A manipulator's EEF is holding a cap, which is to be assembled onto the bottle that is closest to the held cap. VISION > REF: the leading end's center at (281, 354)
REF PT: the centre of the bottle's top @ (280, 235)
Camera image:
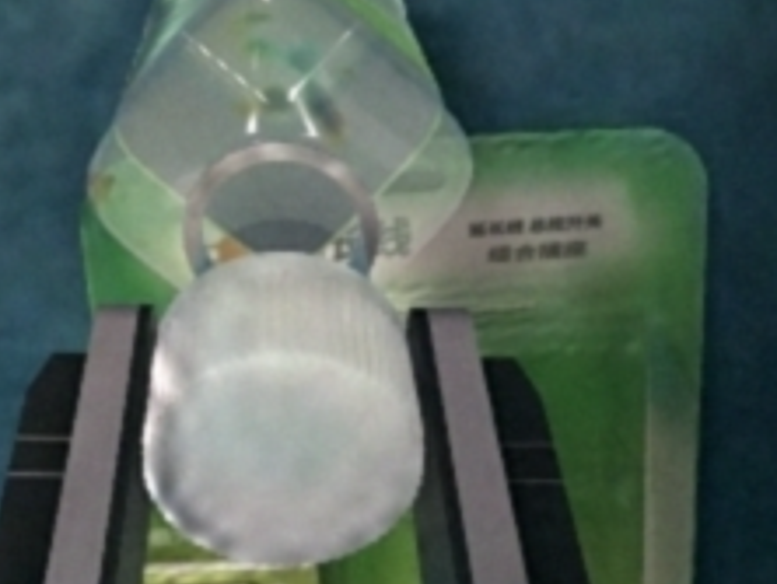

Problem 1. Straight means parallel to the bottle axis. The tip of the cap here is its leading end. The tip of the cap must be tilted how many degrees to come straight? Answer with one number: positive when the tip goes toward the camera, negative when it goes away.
-9°

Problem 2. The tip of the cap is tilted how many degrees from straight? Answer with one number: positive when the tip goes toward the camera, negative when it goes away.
+9°

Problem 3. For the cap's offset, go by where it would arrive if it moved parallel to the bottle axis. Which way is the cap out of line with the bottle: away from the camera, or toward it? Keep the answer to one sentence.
It is out of line toward the camera.

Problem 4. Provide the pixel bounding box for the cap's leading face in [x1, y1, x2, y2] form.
[155, 250, 407, 450]

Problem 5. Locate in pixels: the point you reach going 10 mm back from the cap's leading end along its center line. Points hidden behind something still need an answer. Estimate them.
(282, 416)

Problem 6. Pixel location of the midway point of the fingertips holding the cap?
(282, 395)

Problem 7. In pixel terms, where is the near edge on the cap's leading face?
(278, 250)

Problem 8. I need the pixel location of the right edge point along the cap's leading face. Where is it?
(407, 352)

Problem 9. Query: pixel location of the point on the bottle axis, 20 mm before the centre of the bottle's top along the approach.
(282, 304)

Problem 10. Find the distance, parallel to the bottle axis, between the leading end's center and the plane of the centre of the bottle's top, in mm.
37 mm

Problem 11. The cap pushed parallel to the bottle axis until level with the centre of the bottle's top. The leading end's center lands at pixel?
(277, 217)
